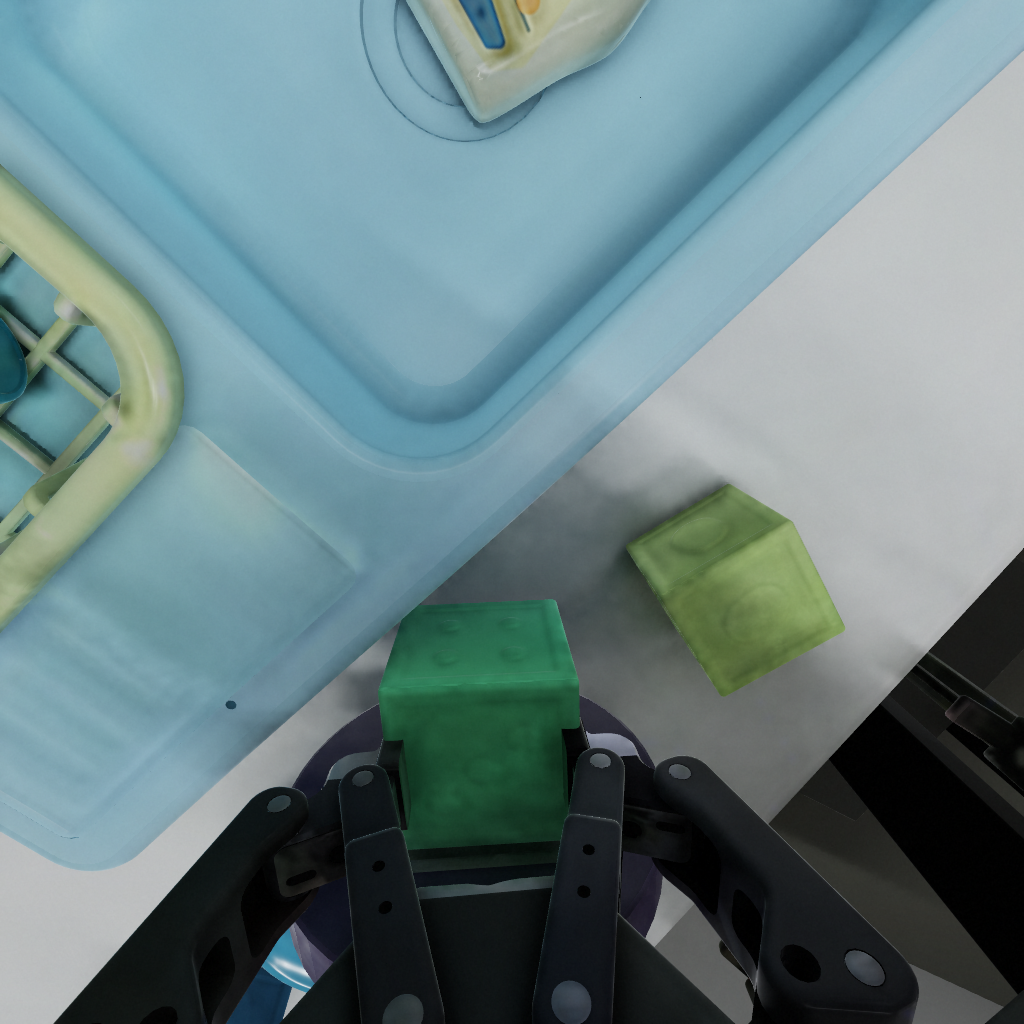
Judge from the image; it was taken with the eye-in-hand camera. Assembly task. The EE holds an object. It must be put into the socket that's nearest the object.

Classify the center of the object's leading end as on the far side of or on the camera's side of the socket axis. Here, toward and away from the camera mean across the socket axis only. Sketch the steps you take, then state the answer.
Leading end at (489, 780), socket at (473, 783)
Gap along the axis ≈ 4.6 mm
Pushed straight in, it lands at (490, 791)
Its miss has a component of 9.5 px towards the camera
Scale that way ≈ 2.25 px/mm
Offset = 9.5 / 2.25 = 4.2 mm
Answer: camera's side
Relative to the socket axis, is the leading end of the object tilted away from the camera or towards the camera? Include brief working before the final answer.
Leading end at (489, 780)
50 mm back along its center line: (483, 648)
If it were straight, that would be at (480, 652)
The difference has a component of 4.2 px away from the camera
At about 1.73 px/mm, that's 4.2 / 1.73 = 2.4 mm
Its rear end leans asin(2.4 / 50) = 3° that way, so its leading end points towards the camera
Answer: towards
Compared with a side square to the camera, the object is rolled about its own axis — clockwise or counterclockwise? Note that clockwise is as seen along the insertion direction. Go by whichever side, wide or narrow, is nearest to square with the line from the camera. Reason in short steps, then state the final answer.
Across its leading end, its midline runs from (409, 785) to (568, 776)
Square to the camera, that would run from (408, 786) to (568, 774)
So it's rolled about 2° clockwise
Answer: clockwise
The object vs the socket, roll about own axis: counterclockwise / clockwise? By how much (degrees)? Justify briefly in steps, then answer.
Across its leading end, its midline runs from (409, 785) to (568, 776)
Matched to the socket, that would run from (409, 785) to (568, 776)
So it's rolled about 0°
Answer: 0 deg
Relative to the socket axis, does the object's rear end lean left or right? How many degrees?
right, 1 deg
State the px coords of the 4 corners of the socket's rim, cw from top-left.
(404, 733), (546, 724), (565, 849), (377, 862)
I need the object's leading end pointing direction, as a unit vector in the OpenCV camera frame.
[0.03, 0.96, 0.26]
